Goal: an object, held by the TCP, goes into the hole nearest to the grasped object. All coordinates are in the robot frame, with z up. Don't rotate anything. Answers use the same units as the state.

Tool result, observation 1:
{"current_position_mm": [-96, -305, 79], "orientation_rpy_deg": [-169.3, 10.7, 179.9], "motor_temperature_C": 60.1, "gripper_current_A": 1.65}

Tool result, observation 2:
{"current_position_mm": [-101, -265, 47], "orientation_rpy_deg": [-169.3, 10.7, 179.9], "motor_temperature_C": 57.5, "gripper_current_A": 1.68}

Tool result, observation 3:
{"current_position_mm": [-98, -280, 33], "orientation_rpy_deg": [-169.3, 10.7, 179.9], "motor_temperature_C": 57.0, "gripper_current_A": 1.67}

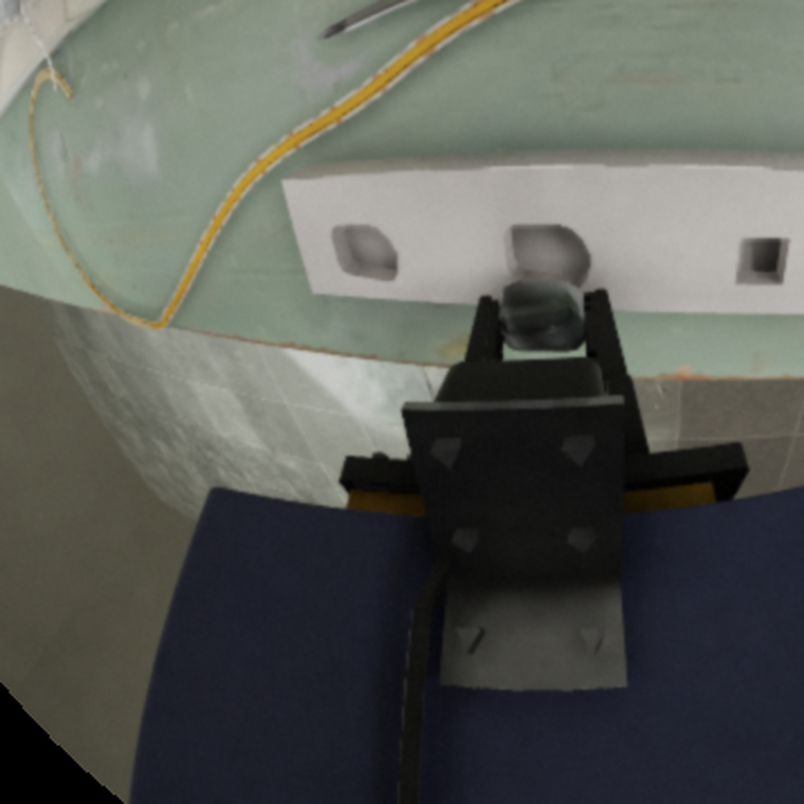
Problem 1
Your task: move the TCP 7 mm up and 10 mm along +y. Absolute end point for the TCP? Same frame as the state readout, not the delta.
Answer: [-98, -270, 40]

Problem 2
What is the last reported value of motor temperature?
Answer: 57.0 C
